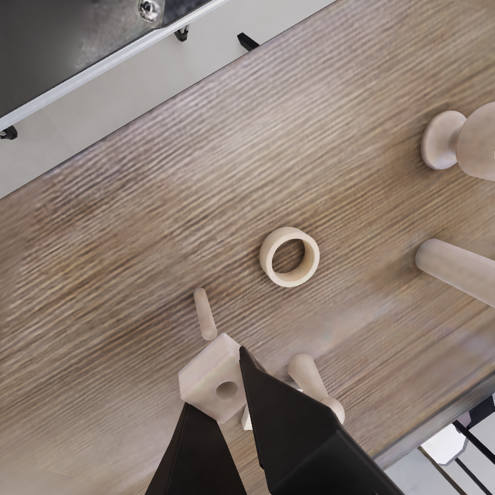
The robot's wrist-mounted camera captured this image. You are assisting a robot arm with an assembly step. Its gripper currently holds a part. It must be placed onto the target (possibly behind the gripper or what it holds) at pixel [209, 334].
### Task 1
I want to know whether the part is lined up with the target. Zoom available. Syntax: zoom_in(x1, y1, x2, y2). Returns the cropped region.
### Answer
zoom_in(170, 300, 300, 430)
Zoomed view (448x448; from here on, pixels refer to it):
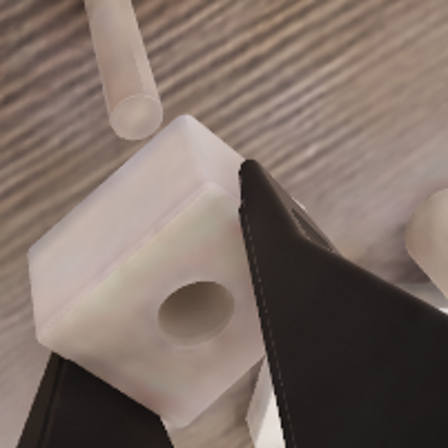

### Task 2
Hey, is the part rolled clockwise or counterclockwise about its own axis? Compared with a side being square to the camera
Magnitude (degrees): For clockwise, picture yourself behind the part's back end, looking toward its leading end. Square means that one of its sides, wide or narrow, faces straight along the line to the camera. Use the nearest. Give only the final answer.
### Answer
counterclockwise, 29°

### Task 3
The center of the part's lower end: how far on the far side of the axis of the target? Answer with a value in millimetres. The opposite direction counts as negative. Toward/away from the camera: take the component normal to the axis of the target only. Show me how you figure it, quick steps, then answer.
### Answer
Leading end at (171, 230), target at (137, 119)
Gap along the axis ≈ 23.1 mm
Pushed straight on, it lands at (145, 134)
Its miss has a component of 17.1 px away from the camera
Scale that way ≈ 5.08 px/mm
Offset = 17.1 / 5.08 = 3.4 mm
Answer: 3.4

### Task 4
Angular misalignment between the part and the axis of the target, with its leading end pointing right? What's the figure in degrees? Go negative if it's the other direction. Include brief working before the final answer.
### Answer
Leading end at (171, 230)
10 mm back along its center line: (186, 281)
If it were straight, that would be at (184, 281)
The difference has a component of 1.6 px right
At about 7.6 px/mm, that's 1.6 / 7.6 = 0.2 mm
Its back end leans asin(0.2 / 10) = 1° that way, so its leading end points left
Answer: -1

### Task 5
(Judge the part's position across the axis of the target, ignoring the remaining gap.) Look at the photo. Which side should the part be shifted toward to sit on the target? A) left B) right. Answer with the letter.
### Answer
A

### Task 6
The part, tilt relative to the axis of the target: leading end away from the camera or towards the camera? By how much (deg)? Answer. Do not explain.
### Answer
towards, 1°
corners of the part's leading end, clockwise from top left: (22, 253), (183, 107), (308, 209), (159, 344)
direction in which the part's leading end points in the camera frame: [-0.29, -0.33, 0.90]
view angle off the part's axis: 43°
